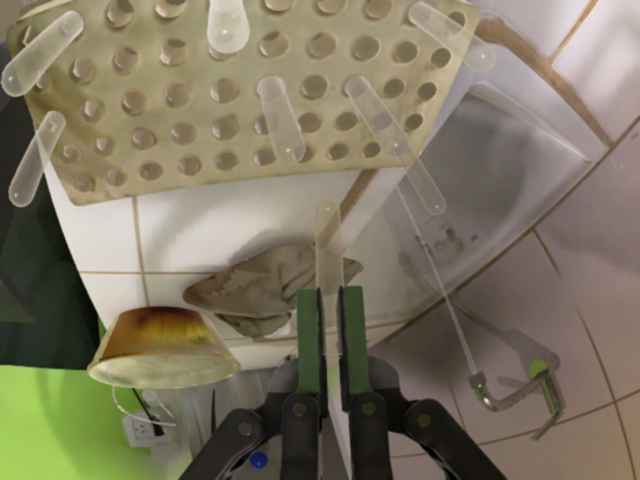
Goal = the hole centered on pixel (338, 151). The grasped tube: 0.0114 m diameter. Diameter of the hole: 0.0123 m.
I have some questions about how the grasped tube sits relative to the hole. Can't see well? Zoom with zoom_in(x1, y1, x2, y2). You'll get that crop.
zoom_in(240, 120, 430, 310)
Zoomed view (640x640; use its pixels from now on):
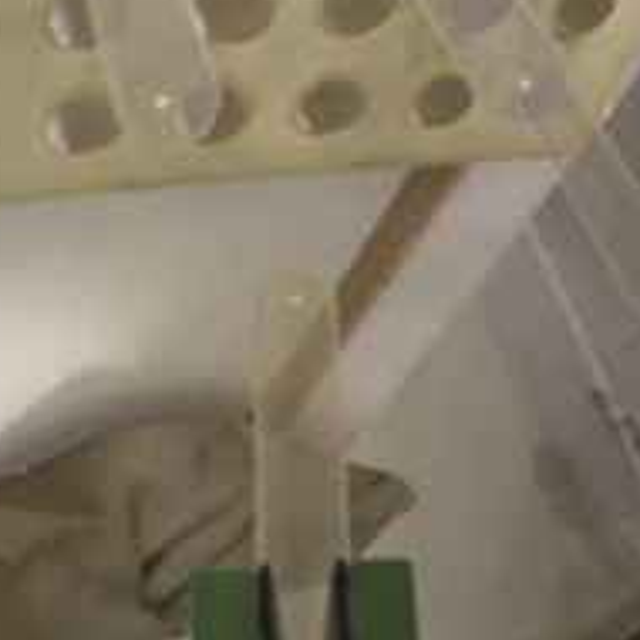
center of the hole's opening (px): [331, 107]
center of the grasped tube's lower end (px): [293, 275]
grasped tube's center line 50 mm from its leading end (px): [304, 613]
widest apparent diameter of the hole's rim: 72 px
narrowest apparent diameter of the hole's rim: 50 px
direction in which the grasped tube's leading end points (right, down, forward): [-0.01, -0.85, 0.52]
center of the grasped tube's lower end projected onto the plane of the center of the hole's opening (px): [229, 99]
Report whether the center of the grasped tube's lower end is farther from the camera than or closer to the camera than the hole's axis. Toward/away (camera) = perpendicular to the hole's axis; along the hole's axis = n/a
closer
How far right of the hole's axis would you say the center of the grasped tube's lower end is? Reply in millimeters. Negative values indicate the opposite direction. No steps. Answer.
-15.2
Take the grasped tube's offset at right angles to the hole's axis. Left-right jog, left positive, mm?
-15.2 mm
